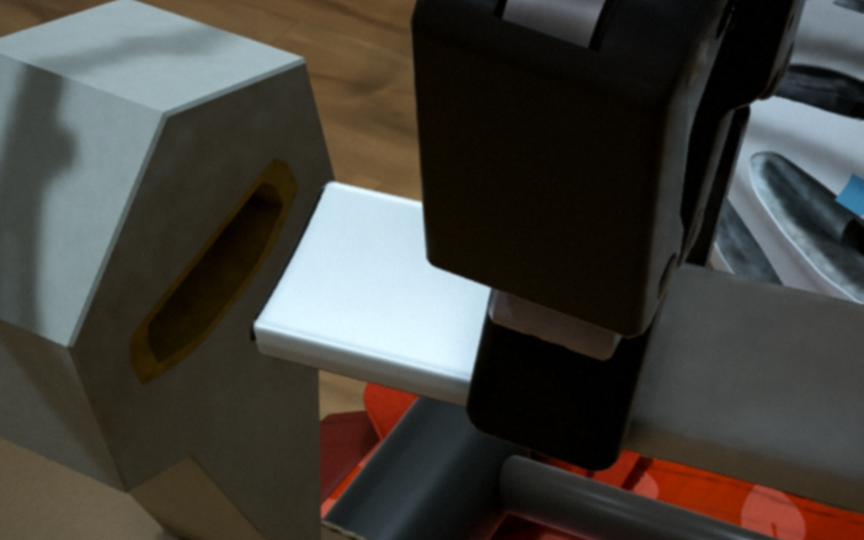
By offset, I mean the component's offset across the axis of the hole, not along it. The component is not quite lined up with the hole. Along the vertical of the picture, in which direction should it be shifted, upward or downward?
Downward

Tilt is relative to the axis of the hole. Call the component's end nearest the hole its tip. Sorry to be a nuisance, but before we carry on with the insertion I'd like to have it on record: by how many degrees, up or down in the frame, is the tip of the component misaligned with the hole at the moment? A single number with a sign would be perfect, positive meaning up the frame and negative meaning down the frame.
-7°

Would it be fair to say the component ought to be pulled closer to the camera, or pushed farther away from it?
pushed

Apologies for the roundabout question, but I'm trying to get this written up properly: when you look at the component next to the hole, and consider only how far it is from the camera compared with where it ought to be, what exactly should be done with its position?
Move it farther from the camera

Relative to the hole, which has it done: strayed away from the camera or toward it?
toward

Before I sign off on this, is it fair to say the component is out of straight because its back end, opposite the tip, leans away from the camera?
Yes

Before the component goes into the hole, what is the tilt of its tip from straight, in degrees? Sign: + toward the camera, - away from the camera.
+9°

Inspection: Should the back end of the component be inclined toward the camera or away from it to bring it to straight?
The back end should be inclined 9° toward the camera.
